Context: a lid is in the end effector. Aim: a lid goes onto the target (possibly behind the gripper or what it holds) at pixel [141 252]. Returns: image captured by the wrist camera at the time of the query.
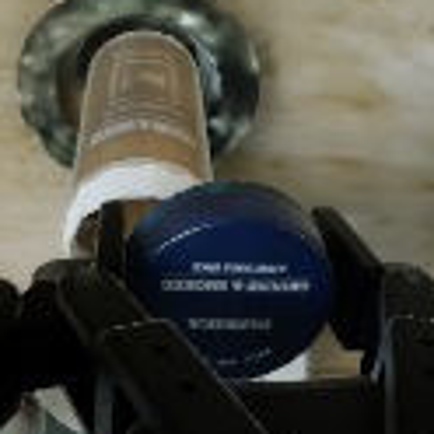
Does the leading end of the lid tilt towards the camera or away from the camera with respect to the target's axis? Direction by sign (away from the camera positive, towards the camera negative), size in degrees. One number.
10
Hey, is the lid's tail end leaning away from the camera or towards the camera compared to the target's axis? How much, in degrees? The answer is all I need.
Towards, 10 deg
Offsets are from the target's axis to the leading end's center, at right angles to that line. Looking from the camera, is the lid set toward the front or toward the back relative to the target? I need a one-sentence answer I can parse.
It is set toward the front.
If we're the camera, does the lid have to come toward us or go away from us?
away from us
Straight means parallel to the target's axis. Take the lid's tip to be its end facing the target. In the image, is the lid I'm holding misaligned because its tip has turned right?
No
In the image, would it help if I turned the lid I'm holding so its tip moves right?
Yes
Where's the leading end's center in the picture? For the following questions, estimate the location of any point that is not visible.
(222, 270)
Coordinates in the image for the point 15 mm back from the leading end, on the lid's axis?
(231, 308)
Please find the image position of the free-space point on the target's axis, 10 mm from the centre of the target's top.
(141, 277)
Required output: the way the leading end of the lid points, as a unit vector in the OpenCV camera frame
[-0.02, -0.47, 0.88]
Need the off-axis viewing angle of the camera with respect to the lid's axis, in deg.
37 deg
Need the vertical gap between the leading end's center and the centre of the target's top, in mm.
22.0 mm
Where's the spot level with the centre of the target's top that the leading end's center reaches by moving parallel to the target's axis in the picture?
(215, 213)
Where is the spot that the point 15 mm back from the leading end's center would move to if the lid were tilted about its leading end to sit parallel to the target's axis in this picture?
(228, 316)
